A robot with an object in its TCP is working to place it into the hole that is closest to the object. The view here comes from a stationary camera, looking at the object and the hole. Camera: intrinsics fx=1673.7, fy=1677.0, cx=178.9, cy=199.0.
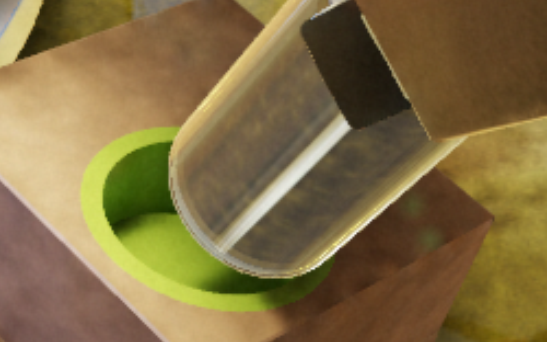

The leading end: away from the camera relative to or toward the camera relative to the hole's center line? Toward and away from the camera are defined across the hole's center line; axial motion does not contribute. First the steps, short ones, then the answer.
Leading end at [253, 193], hole at [209, 214]
Gap along the axis ≈ 7.4 mm
Pushed straight in, it lands at [244, 217]
Its miss has a component of 9.2 px away from the camera
Scale that way ≈ 2.88 px/mm
Offset = 9.2 / 2.88 = 3.2 mm
So: Away
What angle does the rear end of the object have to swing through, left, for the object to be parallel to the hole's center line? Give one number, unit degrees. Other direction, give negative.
14
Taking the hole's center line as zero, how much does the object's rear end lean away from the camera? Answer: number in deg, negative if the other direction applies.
-16
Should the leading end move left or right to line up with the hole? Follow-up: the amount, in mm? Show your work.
Leading end at [253, 193], hole at [209, 214]
Gap along the axis ≈ 7.4 mm
Pushed straight in, it lands at [244, 217]
Its miss has a component of 33.7 px right
Scale that way ≈ 4.44 px/mm
Offset = 33.7 / 4.44 = 7.6 mm
So: Left, 7.6 mm
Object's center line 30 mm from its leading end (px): [314, 131]
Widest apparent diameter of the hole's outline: 220 px
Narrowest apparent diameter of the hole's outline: 143 px
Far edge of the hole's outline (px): [233, 150]
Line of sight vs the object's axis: 37°
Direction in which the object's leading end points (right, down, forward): [-0.39, 0.43, 0.82]
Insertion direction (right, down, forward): [-0.24, 0.72, 0.65]
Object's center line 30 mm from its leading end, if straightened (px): [291, 90]
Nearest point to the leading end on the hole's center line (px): [218, 190]
